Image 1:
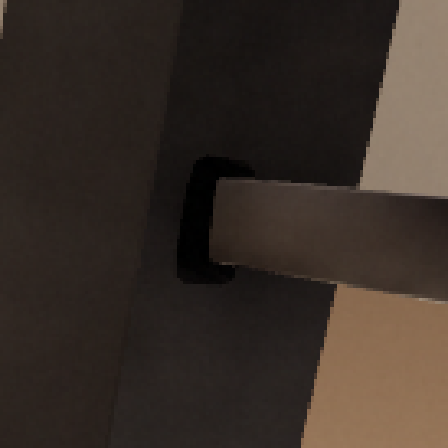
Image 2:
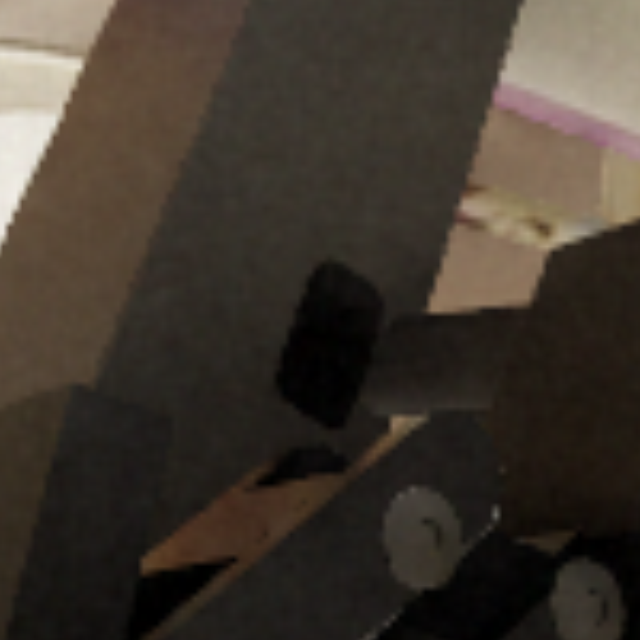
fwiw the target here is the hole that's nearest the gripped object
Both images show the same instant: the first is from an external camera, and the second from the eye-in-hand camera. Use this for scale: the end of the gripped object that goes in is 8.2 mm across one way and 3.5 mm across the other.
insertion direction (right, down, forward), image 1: [-0.67, -0.39, 0.64]
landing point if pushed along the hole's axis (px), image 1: (194, 208)
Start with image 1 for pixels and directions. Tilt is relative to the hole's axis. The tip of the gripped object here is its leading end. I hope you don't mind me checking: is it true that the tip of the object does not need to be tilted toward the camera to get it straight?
Yes
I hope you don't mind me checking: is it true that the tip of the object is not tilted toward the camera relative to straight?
No
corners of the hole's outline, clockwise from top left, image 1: (193, 152), (259, 163), (235, 286), (170, 282)
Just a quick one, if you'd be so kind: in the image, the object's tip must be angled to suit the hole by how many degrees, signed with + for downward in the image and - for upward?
-10°
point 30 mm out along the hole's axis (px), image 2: (570, 292)
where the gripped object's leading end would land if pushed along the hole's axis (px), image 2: (353, 371)
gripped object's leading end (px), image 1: (221, 220)
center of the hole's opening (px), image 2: (331, 342)
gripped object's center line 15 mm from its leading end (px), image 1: (336, 236)
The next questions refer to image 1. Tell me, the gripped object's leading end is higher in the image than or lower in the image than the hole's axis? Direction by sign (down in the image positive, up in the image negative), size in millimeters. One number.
-0.5
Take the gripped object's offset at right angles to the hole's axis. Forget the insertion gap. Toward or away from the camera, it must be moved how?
Away from the camera
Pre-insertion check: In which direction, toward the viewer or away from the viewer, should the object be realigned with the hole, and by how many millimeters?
Away from the viewer, 3.0 mm
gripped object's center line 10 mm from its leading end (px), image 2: (447, 364)
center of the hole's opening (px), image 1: (215, 222)
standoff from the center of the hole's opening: 4.7 mm
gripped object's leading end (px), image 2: (386, 365)
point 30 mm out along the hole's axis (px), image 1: (422, 309)
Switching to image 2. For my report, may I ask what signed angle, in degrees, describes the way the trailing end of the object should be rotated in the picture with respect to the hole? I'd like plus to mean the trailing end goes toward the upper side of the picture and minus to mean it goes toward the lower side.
+4°
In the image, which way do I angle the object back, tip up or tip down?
Tip down
